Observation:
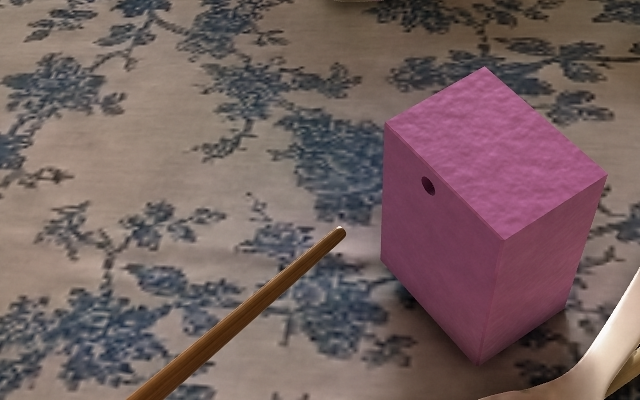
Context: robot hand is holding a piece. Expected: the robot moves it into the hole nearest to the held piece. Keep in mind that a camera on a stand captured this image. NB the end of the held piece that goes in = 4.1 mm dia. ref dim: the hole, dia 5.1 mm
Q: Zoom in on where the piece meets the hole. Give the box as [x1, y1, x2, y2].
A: [230, 50, 520, 340]
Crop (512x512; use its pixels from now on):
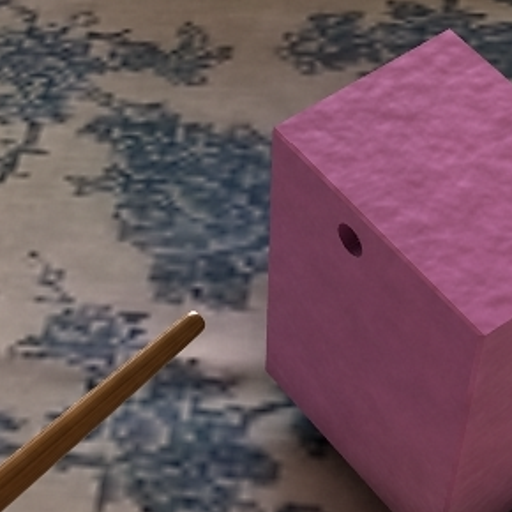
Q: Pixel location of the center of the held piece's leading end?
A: (199, 318)
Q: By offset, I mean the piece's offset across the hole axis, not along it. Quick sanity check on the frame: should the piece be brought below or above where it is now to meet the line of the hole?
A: Below
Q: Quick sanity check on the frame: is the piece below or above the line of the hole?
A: Above
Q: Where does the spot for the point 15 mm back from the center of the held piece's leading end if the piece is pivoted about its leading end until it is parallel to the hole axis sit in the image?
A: (101, 376)
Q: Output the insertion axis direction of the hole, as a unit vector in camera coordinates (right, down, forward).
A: [0.82, -0.47, 0.32]
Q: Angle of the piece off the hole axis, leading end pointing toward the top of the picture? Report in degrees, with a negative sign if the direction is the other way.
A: 9
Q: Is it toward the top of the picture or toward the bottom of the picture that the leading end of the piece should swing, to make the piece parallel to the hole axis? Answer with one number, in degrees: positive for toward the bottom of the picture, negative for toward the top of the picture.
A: 9
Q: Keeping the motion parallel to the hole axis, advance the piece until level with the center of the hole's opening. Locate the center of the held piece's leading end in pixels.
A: (352, 227)
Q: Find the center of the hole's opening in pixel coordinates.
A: (350, 240)
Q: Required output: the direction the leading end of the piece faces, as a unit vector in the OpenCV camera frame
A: [0.74, -0.61, 0.28]
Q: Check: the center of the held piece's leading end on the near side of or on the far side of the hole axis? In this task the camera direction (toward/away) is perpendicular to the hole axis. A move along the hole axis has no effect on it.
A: near side
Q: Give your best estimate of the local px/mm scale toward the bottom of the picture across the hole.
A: 7.5
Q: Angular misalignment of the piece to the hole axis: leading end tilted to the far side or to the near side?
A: near side
